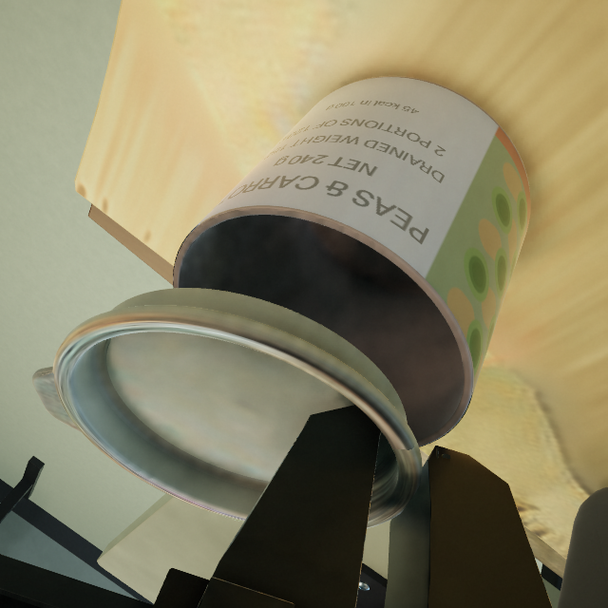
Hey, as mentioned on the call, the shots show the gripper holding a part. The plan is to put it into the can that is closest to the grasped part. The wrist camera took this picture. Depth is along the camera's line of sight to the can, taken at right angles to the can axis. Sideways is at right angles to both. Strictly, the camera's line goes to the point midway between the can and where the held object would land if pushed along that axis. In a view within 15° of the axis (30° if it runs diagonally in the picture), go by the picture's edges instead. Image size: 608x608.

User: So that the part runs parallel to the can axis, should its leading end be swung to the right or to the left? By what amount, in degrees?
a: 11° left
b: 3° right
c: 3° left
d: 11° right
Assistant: d
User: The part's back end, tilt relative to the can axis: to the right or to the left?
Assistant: Right
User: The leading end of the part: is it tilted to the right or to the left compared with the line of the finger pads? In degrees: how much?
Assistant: 0°
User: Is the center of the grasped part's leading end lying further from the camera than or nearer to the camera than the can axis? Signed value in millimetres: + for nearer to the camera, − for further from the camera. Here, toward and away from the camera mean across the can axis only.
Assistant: -4
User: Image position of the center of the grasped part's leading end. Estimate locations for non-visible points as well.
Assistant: (246,402)
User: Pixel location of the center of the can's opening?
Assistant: (310,346)
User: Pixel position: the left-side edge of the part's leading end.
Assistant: (95,337)
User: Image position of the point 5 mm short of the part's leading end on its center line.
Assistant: (238,425)
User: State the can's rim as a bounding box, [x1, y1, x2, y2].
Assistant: [179, 215, 462, 448]
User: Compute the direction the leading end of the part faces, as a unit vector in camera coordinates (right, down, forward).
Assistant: [0.25, -0.71, 0.66]
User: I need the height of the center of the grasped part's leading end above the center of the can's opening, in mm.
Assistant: 16
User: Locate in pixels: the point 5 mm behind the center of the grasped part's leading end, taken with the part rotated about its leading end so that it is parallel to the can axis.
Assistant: (233,422)
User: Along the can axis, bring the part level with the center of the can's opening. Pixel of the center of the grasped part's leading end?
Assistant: (284,344)
